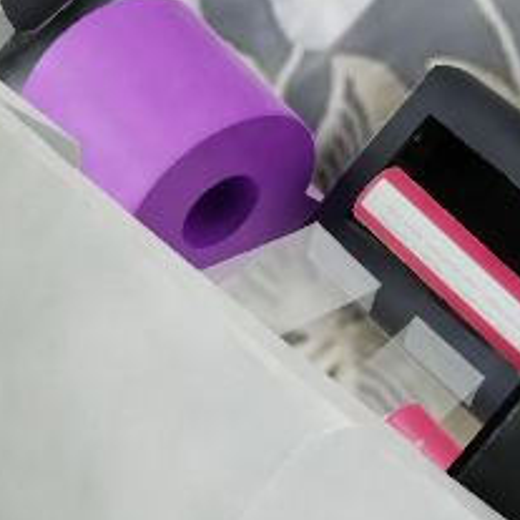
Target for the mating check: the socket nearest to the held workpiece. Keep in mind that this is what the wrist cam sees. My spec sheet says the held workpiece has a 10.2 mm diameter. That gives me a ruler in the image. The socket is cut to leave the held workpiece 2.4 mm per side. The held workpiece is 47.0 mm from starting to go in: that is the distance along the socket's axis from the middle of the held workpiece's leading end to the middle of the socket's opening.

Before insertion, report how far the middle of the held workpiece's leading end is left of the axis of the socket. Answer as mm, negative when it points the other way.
3.0
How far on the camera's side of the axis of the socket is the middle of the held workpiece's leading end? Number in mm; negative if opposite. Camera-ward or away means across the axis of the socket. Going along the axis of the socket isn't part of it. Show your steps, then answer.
Leading end at [385, 421], socket at [221, 212]
Gap along the axis ≈ 47.0 mm
Pushed straight in, it lands at [190, 206]
Its miss has a component of 24.7 px towards the camera
Scale that way ≈ 3.36 px/mm
Offset = 24.7 / 3.36 = 7.4 mm
Answer: 7.4
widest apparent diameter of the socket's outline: 95 px
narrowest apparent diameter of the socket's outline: 49 px
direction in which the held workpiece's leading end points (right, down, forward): [-0.68, -0.65, 0.34]
